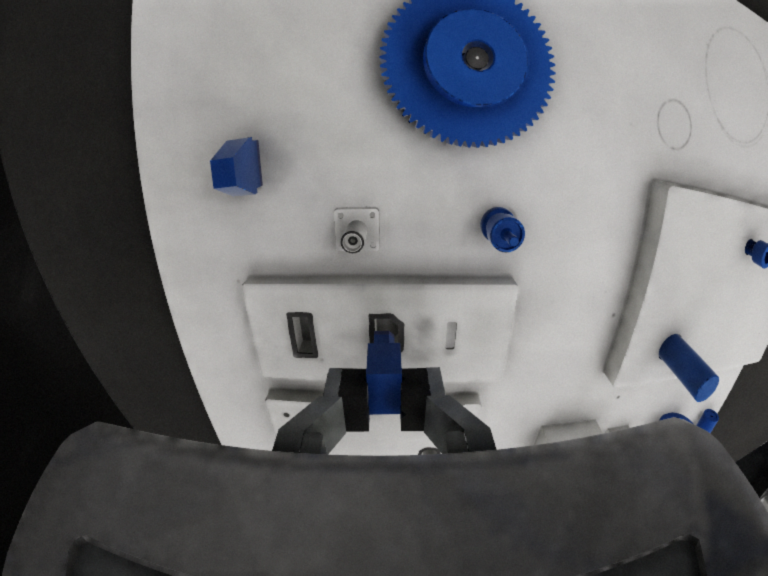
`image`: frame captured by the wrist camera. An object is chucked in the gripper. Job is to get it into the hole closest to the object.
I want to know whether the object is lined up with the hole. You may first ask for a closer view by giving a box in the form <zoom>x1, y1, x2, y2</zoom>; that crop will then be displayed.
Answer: <zoom>330, 270, 470, 410</zoom>
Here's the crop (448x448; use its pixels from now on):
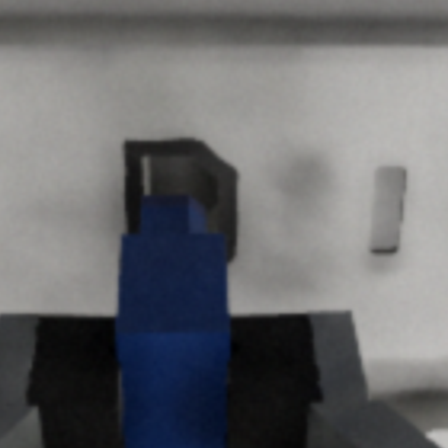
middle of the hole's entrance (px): x=180, y=215
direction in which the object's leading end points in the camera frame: [0.00, -0.50, 0.87]
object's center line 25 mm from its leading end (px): x=175, y=388
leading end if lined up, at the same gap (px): x=178, y=246

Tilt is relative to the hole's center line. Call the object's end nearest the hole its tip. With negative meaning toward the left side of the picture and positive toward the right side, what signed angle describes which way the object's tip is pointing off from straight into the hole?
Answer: -3°
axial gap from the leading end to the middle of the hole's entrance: 7.2 mm

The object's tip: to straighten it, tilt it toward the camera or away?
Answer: Away, by 4°.

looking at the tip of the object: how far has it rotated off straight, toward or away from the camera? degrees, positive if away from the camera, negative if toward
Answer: -4°

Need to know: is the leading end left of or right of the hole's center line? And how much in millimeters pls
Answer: left, 0.5 mm
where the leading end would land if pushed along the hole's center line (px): x=177, y=216
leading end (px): x=174, y=247
